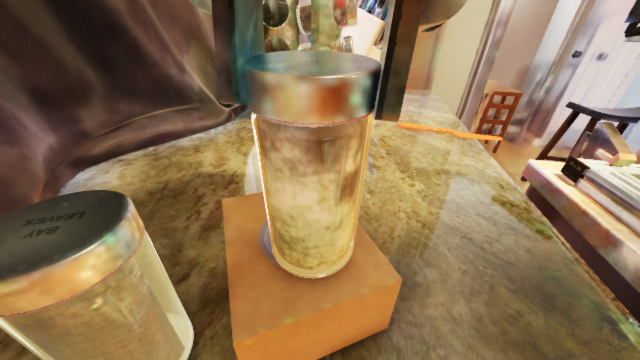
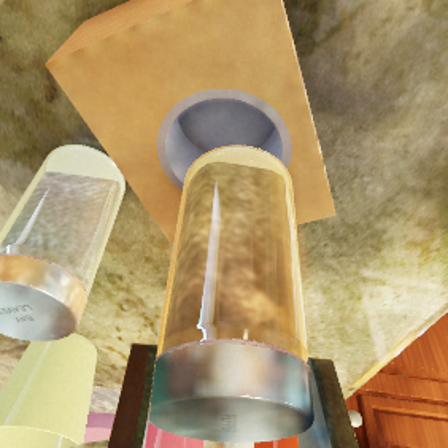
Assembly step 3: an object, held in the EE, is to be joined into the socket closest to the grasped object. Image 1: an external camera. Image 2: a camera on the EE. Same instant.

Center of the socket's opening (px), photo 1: [303, 232]
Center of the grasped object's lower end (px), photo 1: [313, 243]
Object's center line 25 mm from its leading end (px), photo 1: [312, 210]
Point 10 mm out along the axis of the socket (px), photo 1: [303, 219]
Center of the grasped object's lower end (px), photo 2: [238, 185]
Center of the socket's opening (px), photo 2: [224, 153]
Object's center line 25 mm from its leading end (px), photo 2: [236, 231]
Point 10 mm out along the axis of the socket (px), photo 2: [222, 168]
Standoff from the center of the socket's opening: 3.9 mm
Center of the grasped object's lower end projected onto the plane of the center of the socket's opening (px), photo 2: [238, 179]
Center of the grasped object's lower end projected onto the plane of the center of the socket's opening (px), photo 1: [312, 248]
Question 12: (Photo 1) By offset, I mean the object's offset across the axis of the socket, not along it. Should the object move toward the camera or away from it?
away
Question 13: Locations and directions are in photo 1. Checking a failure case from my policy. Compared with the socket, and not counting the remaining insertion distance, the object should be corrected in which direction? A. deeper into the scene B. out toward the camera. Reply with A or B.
A
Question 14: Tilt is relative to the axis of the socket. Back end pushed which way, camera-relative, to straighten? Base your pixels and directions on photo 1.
Away from the camera.
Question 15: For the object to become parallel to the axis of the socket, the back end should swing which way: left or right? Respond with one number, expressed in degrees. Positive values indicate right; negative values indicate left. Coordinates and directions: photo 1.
0
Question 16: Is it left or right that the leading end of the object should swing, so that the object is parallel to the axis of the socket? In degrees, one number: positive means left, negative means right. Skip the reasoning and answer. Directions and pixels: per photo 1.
0
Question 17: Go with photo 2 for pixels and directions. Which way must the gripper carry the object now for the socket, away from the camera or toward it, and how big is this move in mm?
Toward the camera, 12.4 mm.
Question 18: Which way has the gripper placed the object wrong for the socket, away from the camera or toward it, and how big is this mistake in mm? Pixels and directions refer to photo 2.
Away from the camera, 12.4 mm.
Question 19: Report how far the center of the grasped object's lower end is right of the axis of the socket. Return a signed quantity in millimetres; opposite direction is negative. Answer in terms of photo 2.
+6.5
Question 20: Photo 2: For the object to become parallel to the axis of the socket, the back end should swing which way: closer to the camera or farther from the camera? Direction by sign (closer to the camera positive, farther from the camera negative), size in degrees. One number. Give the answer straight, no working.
+5
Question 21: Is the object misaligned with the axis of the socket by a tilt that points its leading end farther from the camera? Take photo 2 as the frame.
No
